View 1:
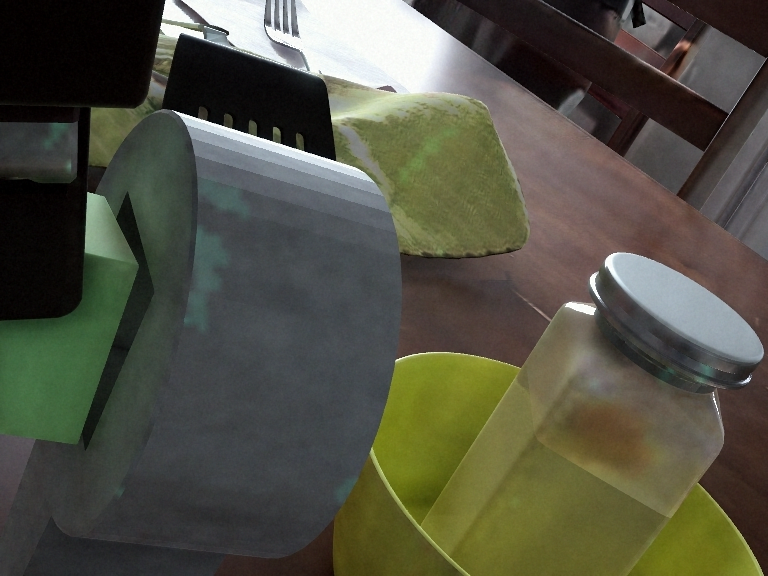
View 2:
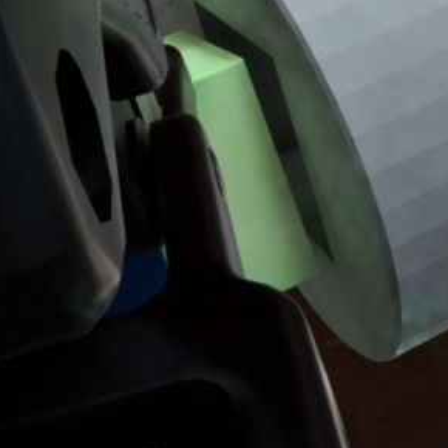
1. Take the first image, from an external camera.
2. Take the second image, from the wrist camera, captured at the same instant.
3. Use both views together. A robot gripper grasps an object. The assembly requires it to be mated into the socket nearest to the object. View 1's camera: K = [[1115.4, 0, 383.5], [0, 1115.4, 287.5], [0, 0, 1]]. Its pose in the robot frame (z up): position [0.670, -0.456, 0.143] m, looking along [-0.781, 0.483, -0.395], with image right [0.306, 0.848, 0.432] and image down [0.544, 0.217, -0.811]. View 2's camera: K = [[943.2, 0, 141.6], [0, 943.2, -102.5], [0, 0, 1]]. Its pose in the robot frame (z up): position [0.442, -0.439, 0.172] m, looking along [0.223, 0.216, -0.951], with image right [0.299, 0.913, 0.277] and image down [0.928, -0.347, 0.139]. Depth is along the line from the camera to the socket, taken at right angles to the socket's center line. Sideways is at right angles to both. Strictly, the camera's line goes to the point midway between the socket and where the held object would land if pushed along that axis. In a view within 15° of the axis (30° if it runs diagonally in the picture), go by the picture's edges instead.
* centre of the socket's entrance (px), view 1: (107, 316)
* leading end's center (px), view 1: (91, 314)
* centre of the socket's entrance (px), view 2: (257, 120)
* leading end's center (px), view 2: (244, 139)
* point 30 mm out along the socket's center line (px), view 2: (75, 202)
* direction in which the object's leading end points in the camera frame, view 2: [0.91, -0.35, 0.21]
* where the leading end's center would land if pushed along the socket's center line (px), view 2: (262, 131)
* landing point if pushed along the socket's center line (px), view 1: (109, 318)

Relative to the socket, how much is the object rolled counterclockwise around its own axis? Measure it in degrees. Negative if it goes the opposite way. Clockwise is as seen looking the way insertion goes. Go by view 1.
10

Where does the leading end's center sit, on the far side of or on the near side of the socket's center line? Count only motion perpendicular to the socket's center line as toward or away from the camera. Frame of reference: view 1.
near side

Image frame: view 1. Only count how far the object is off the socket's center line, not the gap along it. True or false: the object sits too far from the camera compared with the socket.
False

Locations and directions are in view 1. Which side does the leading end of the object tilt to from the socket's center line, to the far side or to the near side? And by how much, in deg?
0°
